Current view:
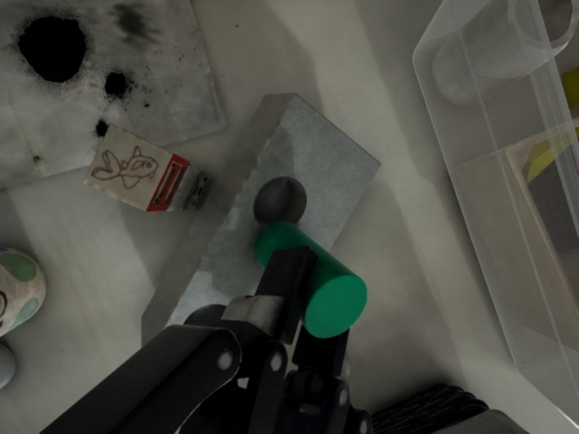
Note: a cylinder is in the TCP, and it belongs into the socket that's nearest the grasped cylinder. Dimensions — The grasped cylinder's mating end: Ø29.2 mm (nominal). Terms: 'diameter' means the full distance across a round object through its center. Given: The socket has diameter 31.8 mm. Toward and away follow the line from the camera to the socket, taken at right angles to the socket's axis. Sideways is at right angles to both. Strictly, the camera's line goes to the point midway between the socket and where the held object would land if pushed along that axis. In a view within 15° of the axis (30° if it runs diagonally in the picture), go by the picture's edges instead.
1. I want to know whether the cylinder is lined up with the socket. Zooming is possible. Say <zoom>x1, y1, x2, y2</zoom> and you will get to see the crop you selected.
<zoom>150, 110, 350, 310</zoom>
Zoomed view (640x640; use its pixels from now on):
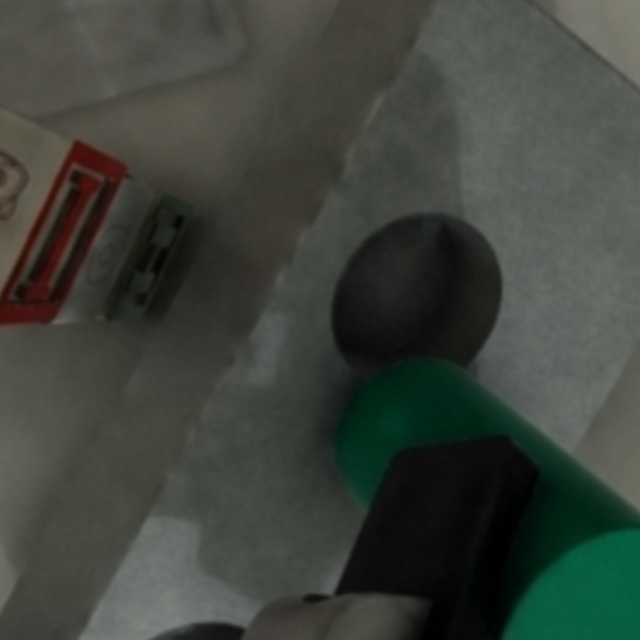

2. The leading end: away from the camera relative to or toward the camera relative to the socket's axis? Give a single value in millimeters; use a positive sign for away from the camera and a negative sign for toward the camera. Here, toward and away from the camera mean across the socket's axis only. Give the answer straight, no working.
15

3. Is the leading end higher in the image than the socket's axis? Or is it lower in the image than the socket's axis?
lower

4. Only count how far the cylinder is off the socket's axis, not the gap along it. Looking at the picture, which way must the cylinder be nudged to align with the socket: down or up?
Up

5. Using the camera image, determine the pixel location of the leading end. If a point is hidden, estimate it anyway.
(411, 433)

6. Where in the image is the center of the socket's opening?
(420, 304)

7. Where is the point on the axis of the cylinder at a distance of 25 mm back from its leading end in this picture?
(472, 501)

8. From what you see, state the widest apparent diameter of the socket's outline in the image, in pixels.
188

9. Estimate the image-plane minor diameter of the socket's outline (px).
159

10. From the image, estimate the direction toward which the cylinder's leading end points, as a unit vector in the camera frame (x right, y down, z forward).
[-0.41, -0.34, 0.85]

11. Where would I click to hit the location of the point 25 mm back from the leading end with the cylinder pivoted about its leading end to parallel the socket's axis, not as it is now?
(475, 499)

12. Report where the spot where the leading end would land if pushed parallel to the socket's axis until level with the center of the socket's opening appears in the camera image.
(407, 428)
